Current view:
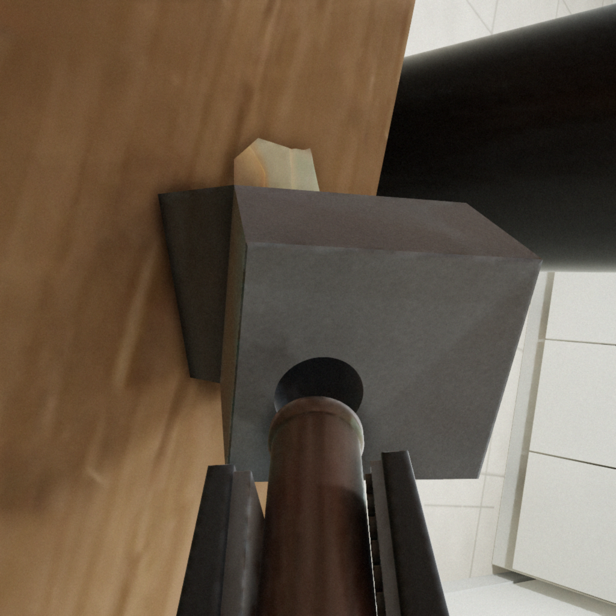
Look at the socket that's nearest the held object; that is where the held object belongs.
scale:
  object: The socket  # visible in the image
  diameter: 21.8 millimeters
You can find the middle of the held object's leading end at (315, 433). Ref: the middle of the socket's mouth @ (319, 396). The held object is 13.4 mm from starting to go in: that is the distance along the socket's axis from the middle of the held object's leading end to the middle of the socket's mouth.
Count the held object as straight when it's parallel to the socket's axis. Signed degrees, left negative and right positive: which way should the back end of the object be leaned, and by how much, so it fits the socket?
+10°
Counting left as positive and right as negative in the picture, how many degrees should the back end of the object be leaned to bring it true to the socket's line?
-10°
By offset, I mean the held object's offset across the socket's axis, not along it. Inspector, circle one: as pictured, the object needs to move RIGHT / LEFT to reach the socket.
Right
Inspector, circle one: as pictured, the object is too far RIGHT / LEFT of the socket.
Left
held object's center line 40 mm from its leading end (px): (315, 586)
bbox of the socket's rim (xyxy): [274, 357, 363, 433]
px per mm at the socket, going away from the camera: 3.4
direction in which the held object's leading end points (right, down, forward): [0.01, -0.45, 0.89]
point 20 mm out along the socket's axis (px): (335, 448)
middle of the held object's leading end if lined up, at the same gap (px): (329, 430)
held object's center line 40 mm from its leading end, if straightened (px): (356, 581)
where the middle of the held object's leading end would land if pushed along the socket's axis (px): (306, 399)
